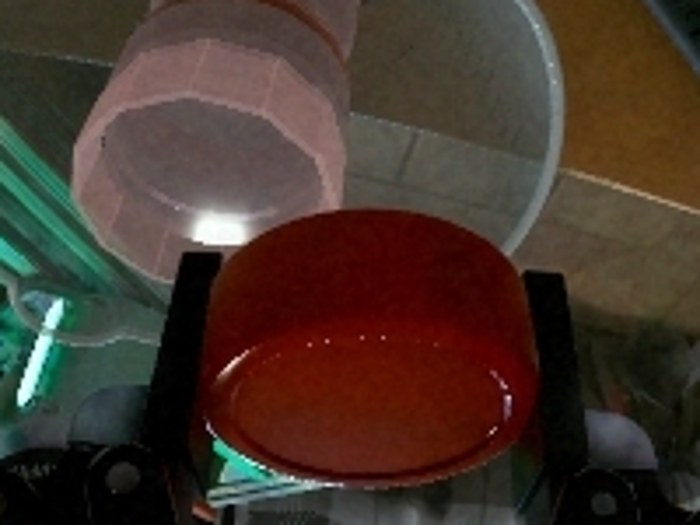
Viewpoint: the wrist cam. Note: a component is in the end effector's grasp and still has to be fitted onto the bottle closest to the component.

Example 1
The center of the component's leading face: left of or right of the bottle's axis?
right
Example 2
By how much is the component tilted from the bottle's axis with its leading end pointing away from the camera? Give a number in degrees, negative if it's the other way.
+1
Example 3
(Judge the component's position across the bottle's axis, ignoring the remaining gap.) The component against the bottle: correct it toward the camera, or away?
toward the camera
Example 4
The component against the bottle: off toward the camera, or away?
away
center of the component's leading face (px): (367, 321)
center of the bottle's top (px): (200, 205)
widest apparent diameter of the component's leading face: 320 px
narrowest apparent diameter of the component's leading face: 199 px
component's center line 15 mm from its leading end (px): (367, 396)
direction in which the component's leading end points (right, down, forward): [-0.03, -0.80, 0.61]
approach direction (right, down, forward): [0.00, -0.80, 0.60]
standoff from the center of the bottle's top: 14 mm
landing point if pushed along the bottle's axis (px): (369, 259)
